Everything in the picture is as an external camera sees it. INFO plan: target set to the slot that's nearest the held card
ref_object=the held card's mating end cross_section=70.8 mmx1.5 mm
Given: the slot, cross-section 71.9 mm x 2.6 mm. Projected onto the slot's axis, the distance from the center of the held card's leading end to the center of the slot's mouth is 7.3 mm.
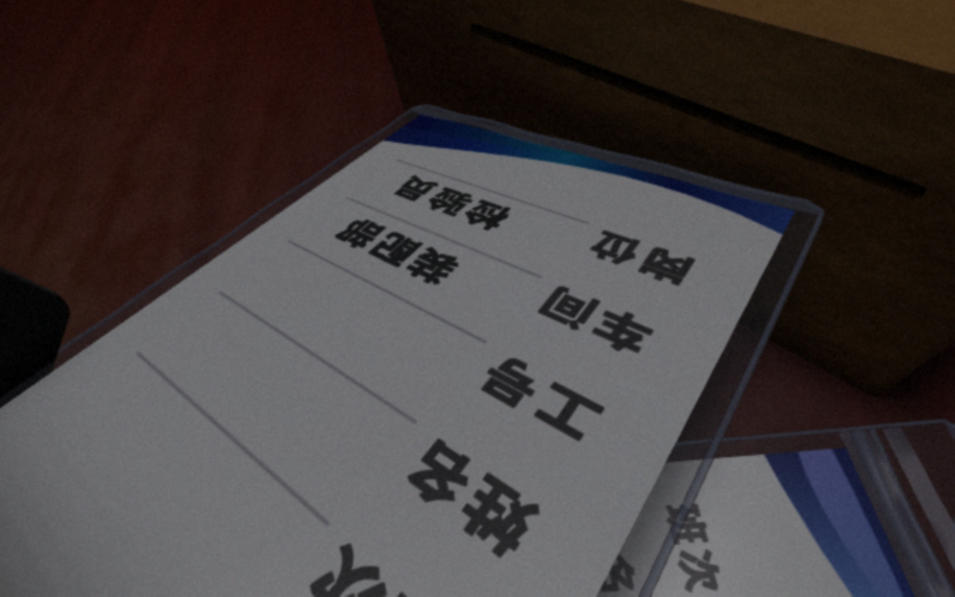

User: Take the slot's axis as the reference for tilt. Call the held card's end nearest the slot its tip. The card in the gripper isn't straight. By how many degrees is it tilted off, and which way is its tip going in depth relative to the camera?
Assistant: 16°, tip away from the camera

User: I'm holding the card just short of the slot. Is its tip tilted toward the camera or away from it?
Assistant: Away from the camera.

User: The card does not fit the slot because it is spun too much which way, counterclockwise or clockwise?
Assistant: counterclockwise

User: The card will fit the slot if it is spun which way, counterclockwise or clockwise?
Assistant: clockwise

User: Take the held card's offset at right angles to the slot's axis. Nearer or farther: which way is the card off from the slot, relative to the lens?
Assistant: Farther

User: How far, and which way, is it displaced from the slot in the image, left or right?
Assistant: 2 mm left

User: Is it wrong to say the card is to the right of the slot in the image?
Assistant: Yes
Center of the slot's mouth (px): (646, 91)
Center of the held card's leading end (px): (581, 144)
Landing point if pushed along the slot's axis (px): (607, 117)
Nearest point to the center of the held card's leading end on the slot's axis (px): (618, 120)
